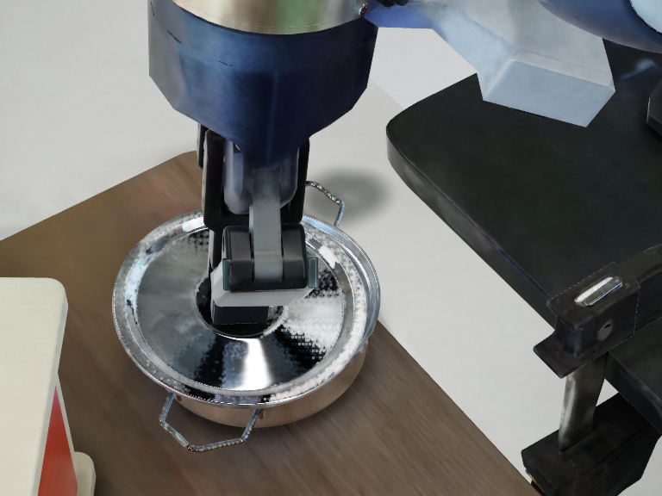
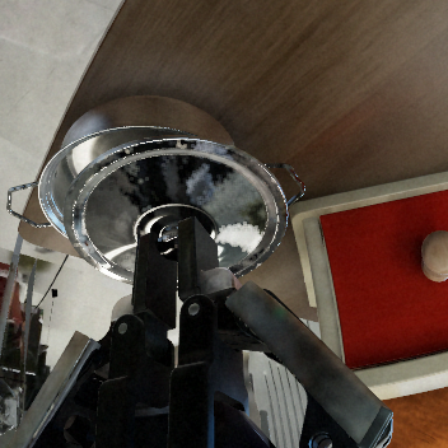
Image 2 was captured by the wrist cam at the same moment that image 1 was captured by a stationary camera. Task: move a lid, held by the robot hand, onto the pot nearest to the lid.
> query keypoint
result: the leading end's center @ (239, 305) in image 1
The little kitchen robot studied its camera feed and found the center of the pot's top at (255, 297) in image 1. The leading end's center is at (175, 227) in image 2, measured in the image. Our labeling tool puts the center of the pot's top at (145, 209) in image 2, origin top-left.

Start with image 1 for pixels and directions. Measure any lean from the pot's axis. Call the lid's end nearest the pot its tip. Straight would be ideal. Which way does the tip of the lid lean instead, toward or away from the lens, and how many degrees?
Away from the lens, 4°
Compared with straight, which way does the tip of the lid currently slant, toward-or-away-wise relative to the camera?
Away from the camera
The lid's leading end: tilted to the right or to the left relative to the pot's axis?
Left
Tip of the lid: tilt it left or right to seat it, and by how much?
Right by 6°
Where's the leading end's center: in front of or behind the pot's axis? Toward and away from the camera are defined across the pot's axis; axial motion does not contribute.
In front
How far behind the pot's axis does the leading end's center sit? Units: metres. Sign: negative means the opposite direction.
-0.012
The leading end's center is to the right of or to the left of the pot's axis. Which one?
Left
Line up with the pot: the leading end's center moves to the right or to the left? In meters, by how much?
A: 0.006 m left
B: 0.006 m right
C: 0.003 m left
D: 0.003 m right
B
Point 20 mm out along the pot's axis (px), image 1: (252, 263)
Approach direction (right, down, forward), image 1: [0.03, 0.68, 0.74]
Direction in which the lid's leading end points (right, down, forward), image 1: [-0.08, 0.63, 0.77]
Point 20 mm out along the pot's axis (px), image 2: (143, 247)
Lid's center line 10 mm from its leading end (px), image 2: (175, 244)
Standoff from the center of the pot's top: 0.010 m
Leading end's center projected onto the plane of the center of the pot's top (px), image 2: (175, 208)
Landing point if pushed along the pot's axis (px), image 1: (241, 322)
